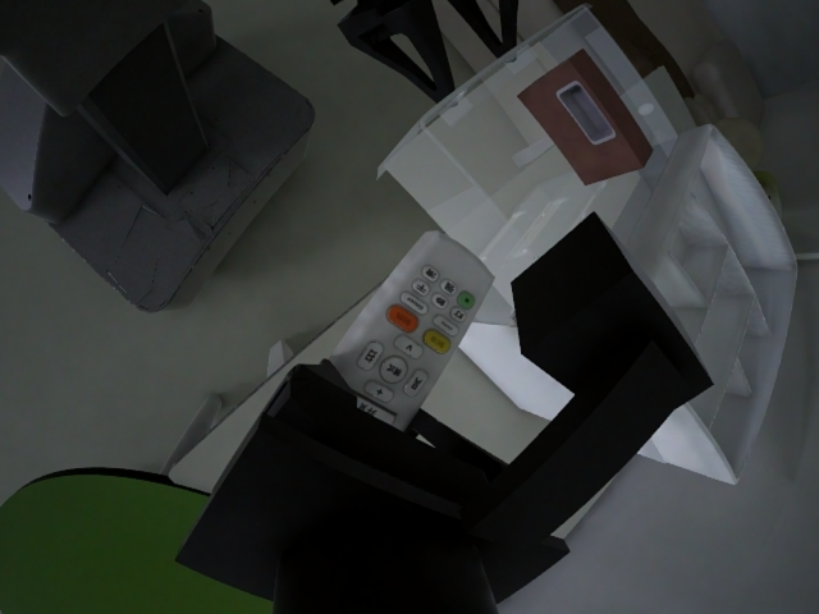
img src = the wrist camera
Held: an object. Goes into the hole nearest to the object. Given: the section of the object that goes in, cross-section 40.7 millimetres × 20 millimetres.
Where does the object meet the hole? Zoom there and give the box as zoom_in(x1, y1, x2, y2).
zoom_in(200, 50, 710, 560)
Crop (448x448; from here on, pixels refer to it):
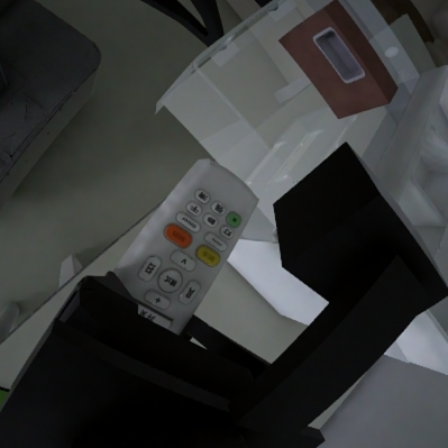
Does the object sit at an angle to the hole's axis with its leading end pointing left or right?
left
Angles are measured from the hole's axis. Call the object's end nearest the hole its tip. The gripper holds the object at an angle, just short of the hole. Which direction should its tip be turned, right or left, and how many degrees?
Right, 8 degrees
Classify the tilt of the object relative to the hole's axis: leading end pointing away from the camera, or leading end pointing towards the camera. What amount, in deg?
11° towards
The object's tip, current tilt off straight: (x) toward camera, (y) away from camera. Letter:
x
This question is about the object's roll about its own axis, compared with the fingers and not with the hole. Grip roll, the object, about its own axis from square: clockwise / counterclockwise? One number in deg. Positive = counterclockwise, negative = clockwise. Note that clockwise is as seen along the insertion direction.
-2
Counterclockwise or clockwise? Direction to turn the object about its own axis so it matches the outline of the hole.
counterclockwise
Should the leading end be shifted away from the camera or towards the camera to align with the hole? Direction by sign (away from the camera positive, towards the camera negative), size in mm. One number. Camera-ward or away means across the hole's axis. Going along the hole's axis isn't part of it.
0.5
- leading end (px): (231, 176)
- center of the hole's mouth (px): (339, 56)
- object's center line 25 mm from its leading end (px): (206, 213)
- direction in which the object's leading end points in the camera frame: [0.56, -0.83, 0.04]
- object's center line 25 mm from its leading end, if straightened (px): (202, 207)
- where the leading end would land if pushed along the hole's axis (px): (339, 56)
